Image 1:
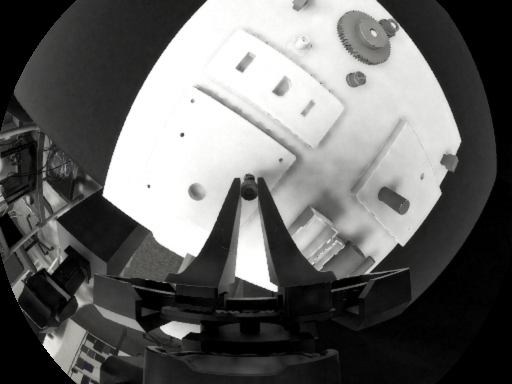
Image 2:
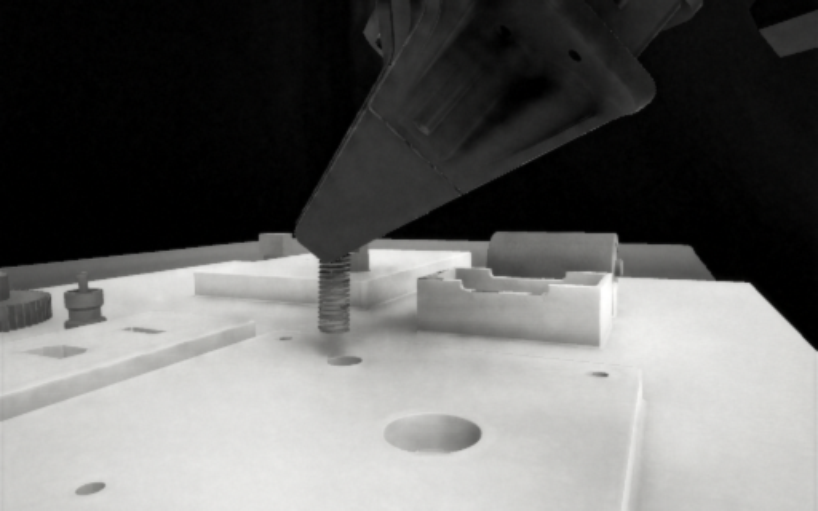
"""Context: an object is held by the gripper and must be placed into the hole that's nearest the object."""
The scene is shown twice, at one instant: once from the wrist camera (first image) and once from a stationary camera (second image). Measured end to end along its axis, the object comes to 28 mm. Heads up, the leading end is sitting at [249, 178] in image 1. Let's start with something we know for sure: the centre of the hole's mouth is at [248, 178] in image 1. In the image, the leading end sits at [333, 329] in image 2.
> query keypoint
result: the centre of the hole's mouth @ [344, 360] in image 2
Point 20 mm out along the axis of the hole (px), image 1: [249, 186]
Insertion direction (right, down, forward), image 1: [-0.05, -0.37, 0.93]
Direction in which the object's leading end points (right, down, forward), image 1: [-0.02, -0.41, 0.91]
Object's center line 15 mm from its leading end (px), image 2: [334, 271]
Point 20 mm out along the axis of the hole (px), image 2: [342, 283]
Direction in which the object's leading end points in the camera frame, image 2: [-0.03, 0.99, 0.12]
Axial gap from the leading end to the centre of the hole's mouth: 8.1 mm
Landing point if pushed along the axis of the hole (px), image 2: [334, 360]
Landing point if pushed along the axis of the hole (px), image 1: [249, 175]
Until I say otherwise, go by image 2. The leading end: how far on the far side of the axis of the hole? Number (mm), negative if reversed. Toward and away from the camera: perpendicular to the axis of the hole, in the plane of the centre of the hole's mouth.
0.6
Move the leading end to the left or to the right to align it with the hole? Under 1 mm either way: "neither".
Right
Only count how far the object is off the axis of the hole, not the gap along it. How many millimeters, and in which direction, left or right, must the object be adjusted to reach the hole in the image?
2.6 mm, right
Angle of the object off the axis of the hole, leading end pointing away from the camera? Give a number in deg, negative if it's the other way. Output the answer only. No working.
1
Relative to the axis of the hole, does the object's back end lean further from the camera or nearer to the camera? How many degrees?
Nearer, 1°
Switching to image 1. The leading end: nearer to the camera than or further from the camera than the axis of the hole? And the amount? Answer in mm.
Nearer, 2.5 mm
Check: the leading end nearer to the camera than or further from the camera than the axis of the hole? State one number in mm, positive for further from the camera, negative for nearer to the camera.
-2.5
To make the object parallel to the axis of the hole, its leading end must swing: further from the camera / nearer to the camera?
Further
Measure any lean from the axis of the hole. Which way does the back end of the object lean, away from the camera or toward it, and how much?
Away from the camera, 2 degrees.
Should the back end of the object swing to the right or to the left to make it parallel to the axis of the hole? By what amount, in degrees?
Right, 2°
